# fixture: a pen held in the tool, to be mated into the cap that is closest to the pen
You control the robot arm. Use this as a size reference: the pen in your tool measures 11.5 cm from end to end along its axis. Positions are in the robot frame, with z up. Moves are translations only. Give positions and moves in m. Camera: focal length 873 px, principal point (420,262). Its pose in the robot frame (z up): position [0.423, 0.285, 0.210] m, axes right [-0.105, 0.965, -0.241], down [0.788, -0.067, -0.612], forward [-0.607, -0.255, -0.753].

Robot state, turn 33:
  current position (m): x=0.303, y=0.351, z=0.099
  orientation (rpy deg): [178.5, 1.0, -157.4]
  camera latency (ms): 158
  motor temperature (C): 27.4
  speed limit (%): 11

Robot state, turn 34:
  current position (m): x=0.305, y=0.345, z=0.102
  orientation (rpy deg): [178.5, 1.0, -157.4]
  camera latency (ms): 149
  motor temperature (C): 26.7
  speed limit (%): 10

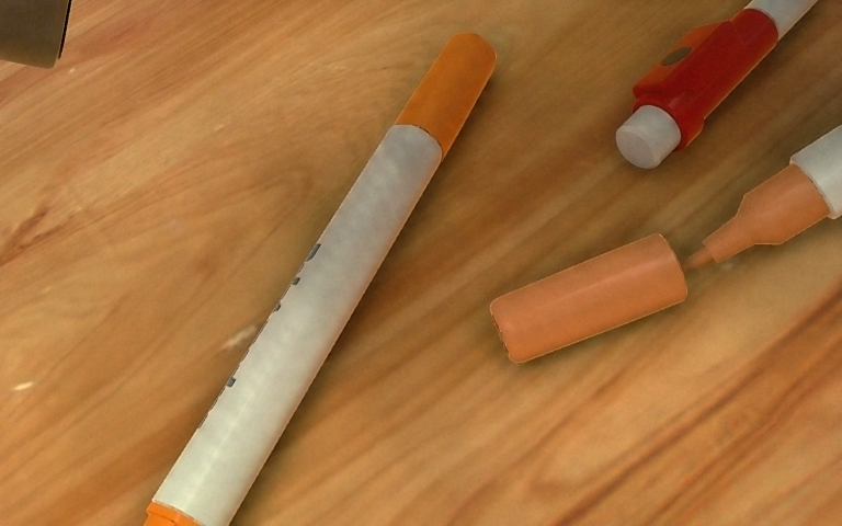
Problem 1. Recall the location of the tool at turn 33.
x=0.303, y=0.351, z=0.099
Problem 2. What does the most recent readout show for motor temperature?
26.7 C
